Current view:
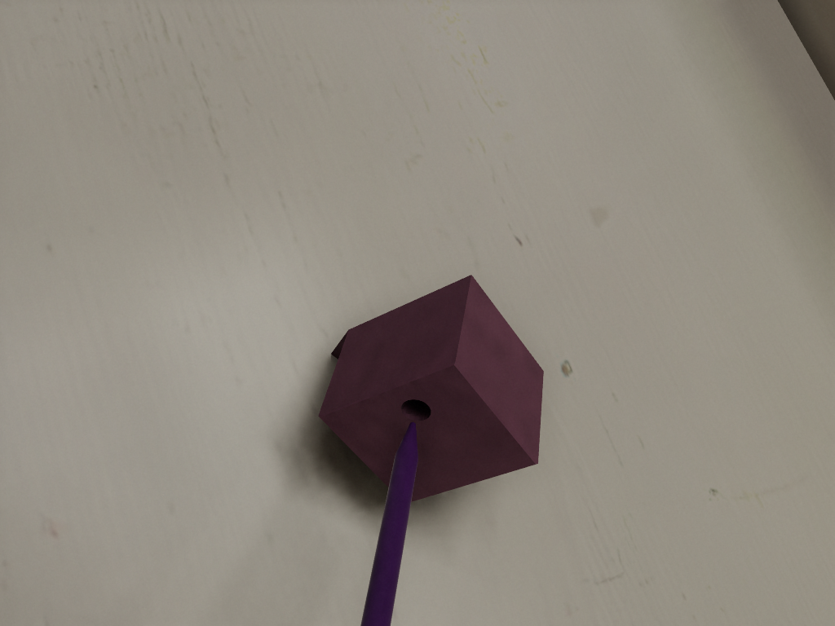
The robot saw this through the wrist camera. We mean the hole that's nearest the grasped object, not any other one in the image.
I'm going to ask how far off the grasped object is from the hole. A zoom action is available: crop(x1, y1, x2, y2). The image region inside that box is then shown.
crop(310, 360, 490, 540)
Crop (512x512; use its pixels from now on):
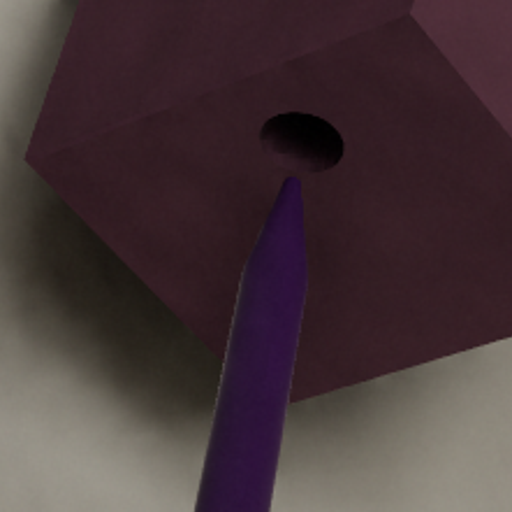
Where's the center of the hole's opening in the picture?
(301, 143)
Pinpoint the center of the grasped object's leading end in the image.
(292, 181)
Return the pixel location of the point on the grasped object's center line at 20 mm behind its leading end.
(264, 335)
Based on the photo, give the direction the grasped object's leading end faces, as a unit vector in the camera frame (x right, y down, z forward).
[0.12, -0.55, 0.83]
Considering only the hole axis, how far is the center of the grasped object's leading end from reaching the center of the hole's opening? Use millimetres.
4 mm
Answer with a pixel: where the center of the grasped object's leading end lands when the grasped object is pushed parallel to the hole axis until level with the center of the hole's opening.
(300, 147)
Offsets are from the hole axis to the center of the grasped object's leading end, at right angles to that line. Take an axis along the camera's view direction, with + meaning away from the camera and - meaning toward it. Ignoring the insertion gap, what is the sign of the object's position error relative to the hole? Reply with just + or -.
+
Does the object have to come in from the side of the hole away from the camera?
Yes
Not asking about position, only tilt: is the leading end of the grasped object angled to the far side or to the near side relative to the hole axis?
Far side
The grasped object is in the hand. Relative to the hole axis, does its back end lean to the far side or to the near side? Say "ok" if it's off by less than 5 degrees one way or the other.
Near side
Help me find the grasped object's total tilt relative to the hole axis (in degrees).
6 degrees
